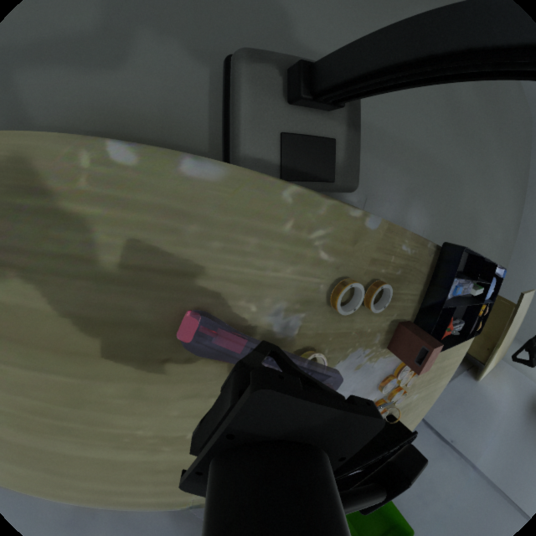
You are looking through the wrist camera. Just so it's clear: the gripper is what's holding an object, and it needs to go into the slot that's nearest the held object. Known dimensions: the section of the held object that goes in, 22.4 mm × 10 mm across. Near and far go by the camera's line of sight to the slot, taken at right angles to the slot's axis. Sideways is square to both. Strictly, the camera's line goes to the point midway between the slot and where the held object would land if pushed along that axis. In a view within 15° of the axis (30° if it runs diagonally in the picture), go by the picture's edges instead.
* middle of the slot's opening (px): (421, 356)
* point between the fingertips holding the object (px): (261, 356)
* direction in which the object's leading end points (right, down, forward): [0.88, 0.43, 0.20]
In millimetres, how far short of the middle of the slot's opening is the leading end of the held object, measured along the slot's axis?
Hard to tell from this far: about 126 to 162 mm. A closer look would settle it.
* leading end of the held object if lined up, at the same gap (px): (338, 383)
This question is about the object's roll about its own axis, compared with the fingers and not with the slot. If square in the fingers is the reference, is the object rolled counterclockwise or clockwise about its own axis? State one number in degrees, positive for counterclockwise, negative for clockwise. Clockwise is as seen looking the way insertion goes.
1.8
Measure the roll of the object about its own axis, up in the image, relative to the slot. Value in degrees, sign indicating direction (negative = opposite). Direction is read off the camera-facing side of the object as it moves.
2.7
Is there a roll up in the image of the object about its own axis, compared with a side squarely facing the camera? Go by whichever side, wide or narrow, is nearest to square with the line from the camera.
no
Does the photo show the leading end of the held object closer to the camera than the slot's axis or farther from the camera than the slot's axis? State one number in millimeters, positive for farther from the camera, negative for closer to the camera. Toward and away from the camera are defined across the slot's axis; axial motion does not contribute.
0
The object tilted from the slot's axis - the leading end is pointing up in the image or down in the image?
down
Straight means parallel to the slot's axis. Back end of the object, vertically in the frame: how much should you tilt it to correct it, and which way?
24.8°, down
